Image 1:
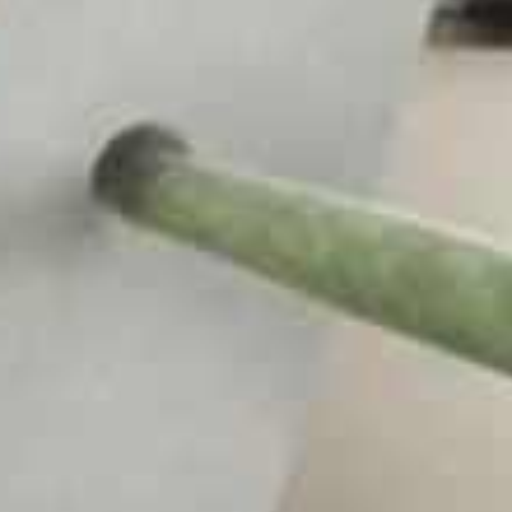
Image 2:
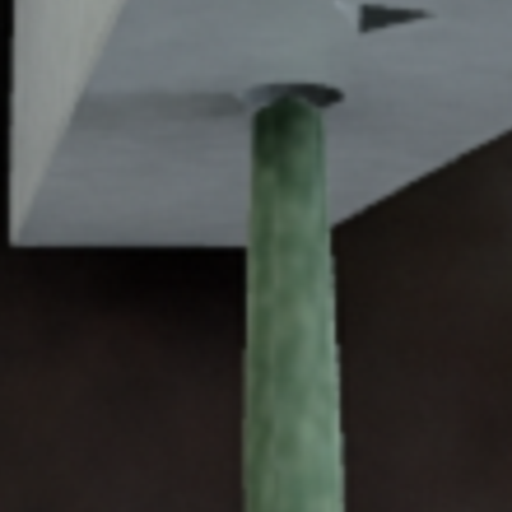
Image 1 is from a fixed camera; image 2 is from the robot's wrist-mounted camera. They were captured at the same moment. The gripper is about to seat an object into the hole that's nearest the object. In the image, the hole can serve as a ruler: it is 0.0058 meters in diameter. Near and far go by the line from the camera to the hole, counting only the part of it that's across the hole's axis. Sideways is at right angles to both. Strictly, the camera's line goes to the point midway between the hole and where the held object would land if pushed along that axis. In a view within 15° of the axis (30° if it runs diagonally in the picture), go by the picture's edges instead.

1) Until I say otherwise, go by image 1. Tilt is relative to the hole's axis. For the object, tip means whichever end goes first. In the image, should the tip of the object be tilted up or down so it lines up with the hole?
up

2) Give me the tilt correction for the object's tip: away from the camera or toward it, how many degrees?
Toward the camera, 5°

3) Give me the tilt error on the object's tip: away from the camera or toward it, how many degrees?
Away from the camera, 5°

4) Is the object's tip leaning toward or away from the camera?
It's leaning away from the camera.
